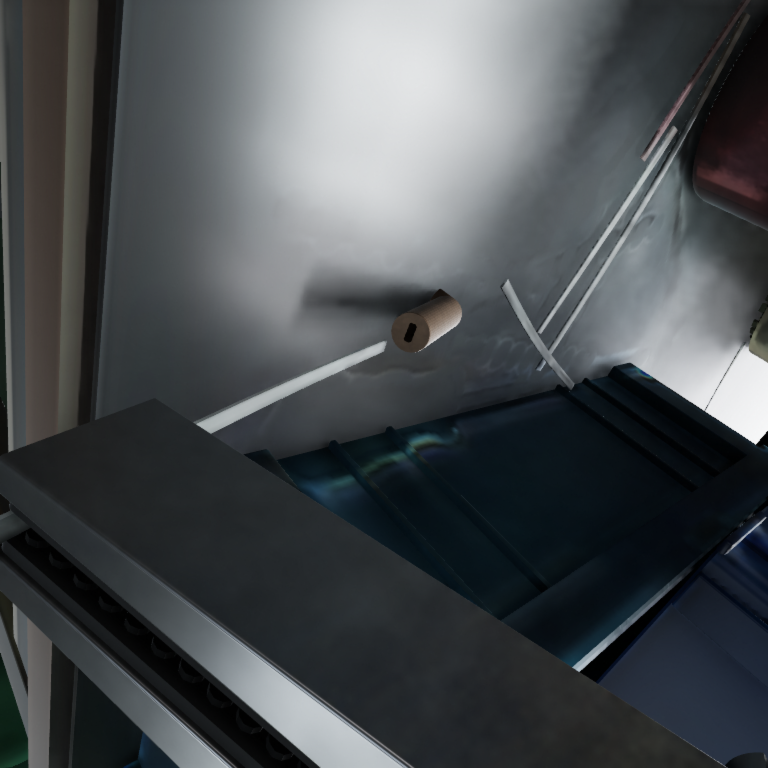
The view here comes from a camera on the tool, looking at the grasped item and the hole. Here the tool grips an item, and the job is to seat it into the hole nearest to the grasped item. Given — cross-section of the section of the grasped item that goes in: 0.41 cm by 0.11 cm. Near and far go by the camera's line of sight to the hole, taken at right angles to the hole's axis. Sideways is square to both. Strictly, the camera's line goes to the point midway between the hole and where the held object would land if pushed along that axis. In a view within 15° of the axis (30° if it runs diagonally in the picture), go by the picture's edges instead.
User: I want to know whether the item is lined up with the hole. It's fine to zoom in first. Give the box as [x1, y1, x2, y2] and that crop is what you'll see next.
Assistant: [310, 290, 430, 410]
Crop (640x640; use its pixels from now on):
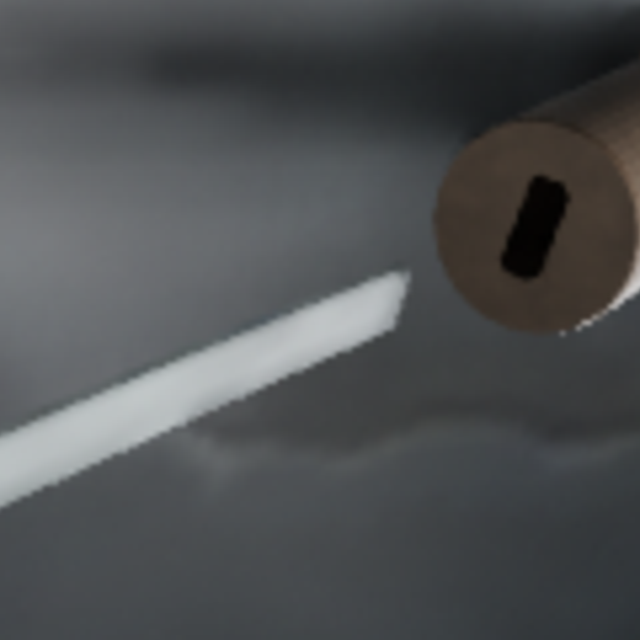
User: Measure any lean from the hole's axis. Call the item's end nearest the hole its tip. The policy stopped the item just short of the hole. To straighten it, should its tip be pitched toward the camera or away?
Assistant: Its tip should be pitched away from the camera.
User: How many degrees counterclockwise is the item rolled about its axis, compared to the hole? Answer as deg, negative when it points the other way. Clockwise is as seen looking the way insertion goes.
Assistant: 2
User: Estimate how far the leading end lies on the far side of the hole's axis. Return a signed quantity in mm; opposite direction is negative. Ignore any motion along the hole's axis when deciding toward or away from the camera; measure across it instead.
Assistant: 7.5
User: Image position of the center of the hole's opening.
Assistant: [535, 228]
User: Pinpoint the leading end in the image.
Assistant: [392, 296]
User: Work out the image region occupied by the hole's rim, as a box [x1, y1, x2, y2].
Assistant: [499, 175, 568, 280]
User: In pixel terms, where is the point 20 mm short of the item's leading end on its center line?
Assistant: [201, 390]
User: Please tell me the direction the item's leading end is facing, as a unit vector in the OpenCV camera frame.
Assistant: [0.40, -0.25, 0.88]
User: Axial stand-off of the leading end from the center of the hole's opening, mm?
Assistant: 1.2 mm
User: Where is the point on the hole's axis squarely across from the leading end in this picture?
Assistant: [527, 233]
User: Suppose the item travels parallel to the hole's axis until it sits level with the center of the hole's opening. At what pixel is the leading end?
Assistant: [401, 291]
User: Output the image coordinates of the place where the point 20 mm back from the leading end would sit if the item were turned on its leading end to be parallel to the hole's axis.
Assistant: [231, 387]
